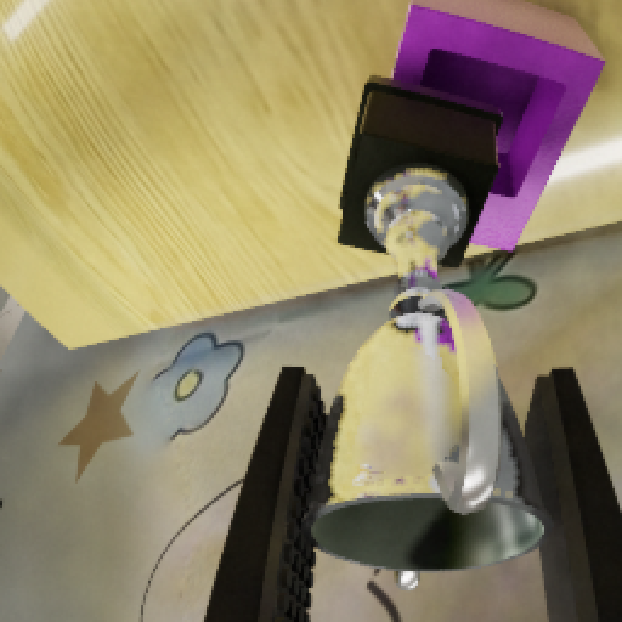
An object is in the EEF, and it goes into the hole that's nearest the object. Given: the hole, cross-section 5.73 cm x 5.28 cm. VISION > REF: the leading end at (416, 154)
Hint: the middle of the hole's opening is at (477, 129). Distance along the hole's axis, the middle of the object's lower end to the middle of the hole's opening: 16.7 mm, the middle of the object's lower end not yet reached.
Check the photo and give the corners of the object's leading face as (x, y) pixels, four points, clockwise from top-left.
(368, 73), (501, 107), (457, 224), (340, 198)
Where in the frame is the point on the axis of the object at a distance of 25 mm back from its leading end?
(414, 190)
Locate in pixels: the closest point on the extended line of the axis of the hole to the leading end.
(480, 153)
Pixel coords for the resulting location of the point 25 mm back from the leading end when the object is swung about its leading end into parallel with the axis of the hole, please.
(413, 197)
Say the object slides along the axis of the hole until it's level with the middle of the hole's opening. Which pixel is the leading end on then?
(418, 131)
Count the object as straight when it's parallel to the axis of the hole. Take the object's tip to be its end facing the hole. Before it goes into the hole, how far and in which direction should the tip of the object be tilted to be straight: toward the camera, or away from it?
6° toward the camera
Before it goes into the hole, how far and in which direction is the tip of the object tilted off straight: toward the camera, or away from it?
6° away from the camera
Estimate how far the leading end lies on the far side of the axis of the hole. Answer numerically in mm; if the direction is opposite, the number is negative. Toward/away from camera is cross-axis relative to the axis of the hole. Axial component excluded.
-0.2
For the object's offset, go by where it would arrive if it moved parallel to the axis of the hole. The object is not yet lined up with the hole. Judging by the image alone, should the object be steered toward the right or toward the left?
Toward the right
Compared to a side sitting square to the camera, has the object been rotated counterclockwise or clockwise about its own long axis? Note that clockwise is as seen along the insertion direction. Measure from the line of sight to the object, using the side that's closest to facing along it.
clockwise
